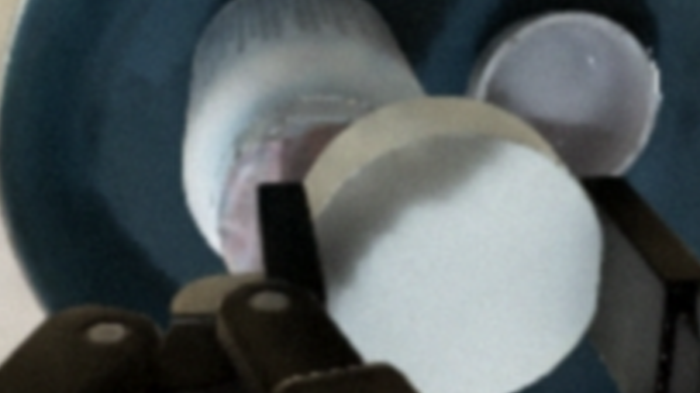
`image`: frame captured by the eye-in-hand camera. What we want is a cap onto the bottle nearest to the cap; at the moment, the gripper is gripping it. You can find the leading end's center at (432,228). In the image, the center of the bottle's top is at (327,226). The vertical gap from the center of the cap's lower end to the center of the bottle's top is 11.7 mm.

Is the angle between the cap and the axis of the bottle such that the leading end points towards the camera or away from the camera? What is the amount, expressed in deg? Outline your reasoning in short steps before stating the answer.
Leading end at (432,228)
10 mm back along its center line: (444,256)
If it were straight, that would be at (444,257)
The difference has a component of 1.1 px towards the camera
At about 6.01 px/mm, that's 1.1 / 6.01 = 0.2 mm
Its rear end leans asin(0.2 / 10) = 1° that way, so its leading end points away from the camera
So: 1 deg away
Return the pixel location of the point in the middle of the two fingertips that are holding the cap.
(432,233)
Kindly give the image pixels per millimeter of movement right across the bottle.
5.9
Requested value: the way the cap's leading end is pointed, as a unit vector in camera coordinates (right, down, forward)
[0.00, -0.30, 0.95]
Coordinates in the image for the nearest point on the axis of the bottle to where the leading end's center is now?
(333,257)
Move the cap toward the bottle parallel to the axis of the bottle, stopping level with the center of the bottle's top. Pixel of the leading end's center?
(420,199)
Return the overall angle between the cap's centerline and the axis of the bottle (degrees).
1
